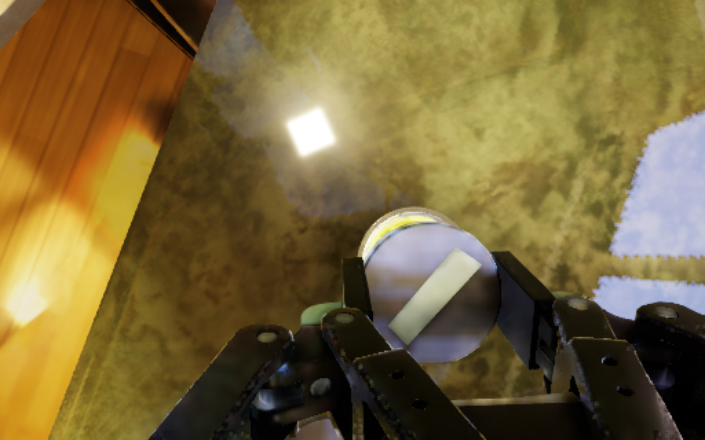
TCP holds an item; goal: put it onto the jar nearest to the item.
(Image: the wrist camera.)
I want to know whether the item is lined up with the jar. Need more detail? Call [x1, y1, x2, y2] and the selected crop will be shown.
[280, 140, 570, 430]
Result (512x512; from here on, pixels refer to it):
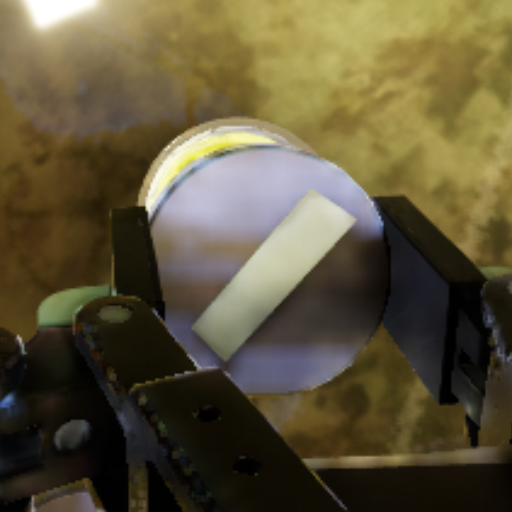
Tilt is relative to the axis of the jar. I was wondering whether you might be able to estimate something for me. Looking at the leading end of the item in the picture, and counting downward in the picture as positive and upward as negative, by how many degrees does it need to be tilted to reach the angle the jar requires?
+3°
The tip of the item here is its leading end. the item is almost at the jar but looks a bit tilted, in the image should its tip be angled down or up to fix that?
its tip should be angled down.
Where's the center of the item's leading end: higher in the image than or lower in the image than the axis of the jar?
Lower
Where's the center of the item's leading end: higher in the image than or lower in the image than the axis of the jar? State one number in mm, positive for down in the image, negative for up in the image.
+7.8
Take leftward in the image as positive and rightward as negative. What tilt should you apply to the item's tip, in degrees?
-3°
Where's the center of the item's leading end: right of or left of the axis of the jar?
Right
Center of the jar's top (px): (242, 219)
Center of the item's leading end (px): (257, 261)
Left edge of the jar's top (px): (140, 219)
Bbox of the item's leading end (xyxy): [137, 142, 376, 381]
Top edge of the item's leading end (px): (257, 141)
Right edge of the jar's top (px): (344, 220)
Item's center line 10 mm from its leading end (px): (266, 268)
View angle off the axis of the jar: 5 deg
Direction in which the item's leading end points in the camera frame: [-0.01, 0.01, 1.00]
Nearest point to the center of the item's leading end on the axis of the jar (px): (243, 220)
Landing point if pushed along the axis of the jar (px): (255, 260)
